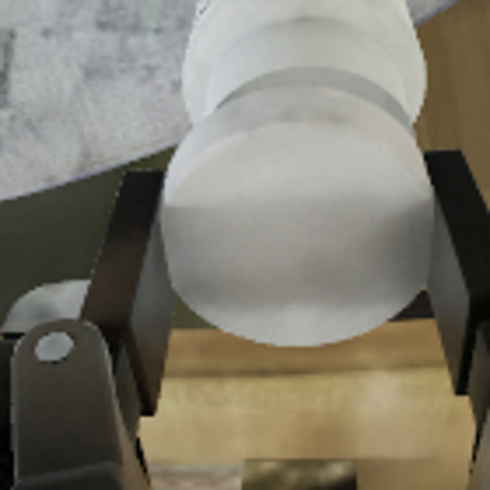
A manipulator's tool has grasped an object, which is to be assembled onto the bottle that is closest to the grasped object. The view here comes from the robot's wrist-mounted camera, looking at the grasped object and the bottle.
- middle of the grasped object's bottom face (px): (297, 205)
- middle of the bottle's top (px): (308, 158)
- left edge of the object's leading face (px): (165, 209)
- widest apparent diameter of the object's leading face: 265 px
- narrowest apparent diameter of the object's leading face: 215 px
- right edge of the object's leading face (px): (429, 199)
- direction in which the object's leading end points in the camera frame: [0.02, -0.52, 0.86]
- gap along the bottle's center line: 11 mm
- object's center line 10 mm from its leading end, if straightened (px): (298, 246)
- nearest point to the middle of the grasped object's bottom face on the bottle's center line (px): (310, 197)
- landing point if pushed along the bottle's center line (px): (296, 166)
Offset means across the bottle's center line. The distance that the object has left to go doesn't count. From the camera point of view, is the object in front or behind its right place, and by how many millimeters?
Behind, 2 mm
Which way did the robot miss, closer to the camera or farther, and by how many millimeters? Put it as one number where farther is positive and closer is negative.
+2 mm
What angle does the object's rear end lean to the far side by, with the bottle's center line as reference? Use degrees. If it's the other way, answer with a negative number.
-8
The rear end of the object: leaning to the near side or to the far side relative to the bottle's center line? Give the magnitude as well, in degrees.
8 degrees to the near side
